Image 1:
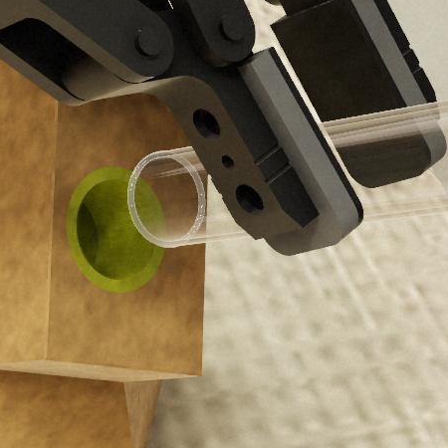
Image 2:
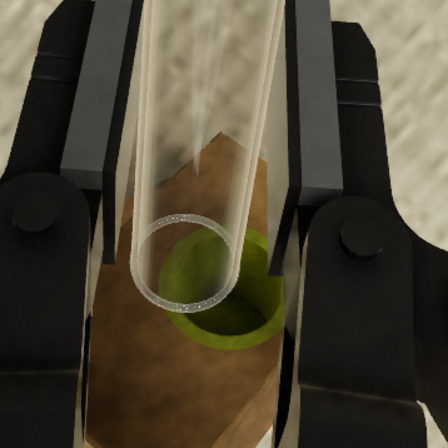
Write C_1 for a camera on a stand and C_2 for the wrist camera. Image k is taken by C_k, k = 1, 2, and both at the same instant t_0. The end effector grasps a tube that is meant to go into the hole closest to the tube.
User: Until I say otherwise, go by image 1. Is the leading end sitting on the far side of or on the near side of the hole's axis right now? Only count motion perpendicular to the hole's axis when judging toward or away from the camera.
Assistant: far side
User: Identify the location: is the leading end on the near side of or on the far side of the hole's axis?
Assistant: far side
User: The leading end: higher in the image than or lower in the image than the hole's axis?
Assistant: higher
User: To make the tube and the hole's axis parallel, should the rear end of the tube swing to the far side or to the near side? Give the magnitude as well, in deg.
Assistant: 1 deg to the far side
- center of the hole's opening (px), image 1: (117, 229)
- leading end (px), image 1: (164, 199)
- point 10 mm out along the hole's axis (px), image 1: (146, 224)
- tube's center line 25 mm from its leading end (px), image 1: (242, 187)
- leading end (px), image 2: (185, 263)
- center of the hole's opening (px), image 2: (228, 283)
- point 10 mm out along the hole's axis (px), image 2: (232, 253)
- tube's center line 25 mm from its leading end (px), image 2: (194, 177)
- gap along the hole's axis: 8.2 mm
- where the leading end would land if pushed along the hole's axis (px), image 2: (183, 287)
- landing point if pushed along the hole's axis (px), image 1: (140, 203)
